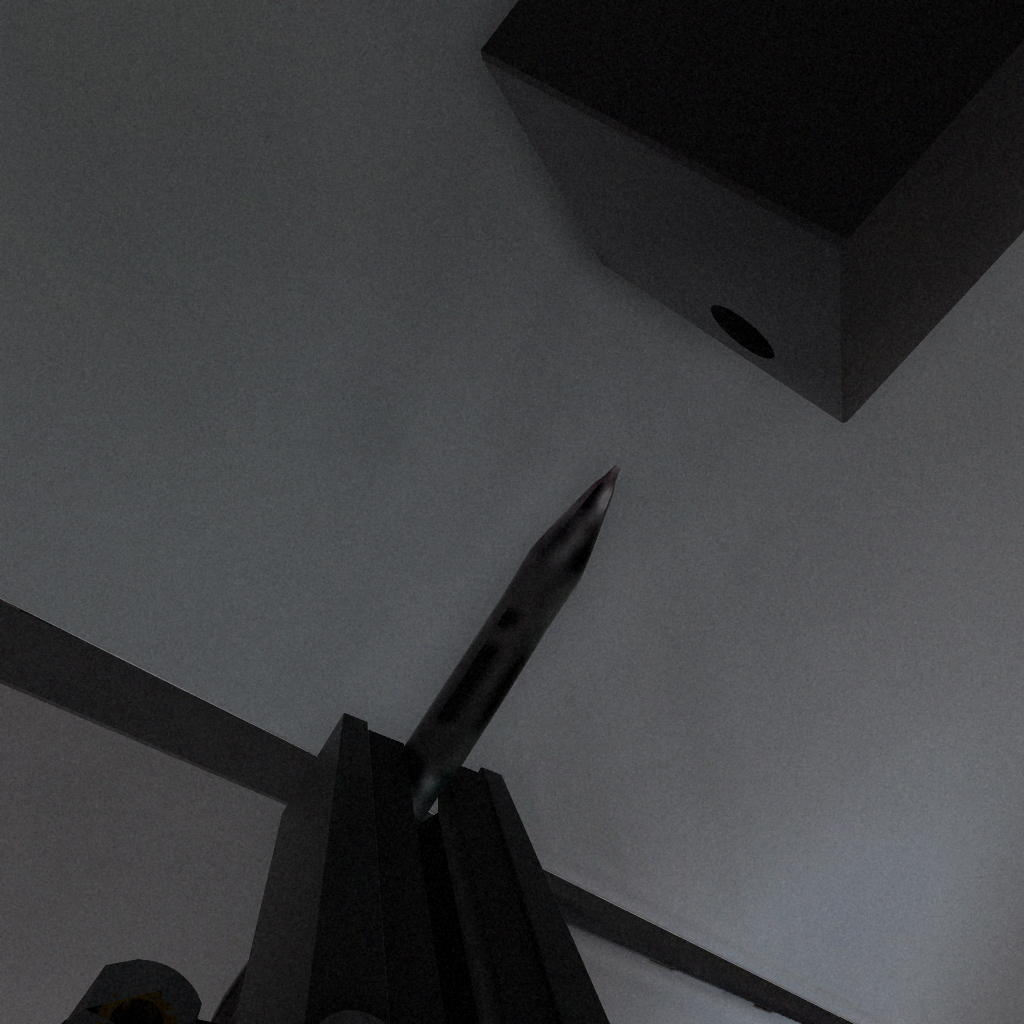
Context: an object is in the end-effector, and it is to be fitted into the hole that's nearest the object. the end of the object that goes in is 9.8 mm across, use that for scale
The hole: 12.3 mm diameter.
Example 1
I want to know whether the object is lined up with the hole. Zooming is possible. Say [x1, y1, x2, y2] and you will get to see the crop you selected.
[420, 240, 880, 700]
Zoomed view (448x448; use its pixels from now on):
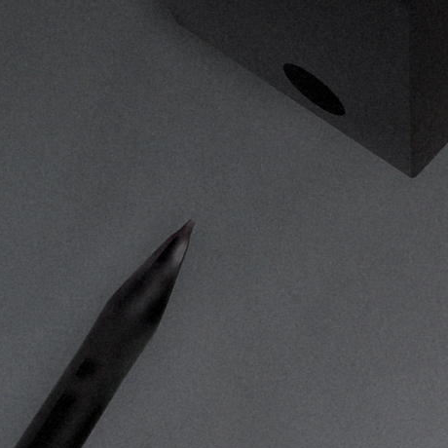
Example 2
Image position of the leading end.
(192, 220)
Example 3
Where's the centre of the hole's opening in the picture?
(313, 89)
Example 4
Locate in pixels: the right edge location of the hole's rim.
(344, 115)
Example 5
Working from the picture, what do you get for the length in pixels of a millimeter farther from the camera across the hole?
1.8
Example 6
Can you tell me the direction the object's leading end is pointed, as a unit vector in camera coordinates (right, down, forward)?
[0.53, -0.84, -0.12]
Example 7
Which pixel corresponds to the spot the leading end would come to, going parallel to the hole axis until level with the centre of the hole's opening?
(306, 90)
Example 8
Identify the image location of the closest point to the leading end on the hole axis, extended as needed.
(196, 222)
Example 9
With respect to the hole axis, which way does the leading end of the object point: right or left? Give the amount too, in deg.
Left, 9°
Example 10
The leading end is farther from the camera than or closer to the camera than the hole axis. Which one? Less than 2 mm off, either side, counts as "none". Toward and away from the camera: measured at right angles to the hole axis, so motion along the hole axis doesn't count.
Farther
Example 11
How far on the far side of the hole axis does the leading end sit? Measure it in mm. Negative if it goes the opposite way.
3.0
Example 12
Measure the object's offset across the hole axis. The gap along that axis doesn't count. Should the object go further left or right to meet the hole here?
right
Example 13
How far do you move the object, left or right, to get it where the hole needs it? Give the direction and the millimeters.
0.7 mm right
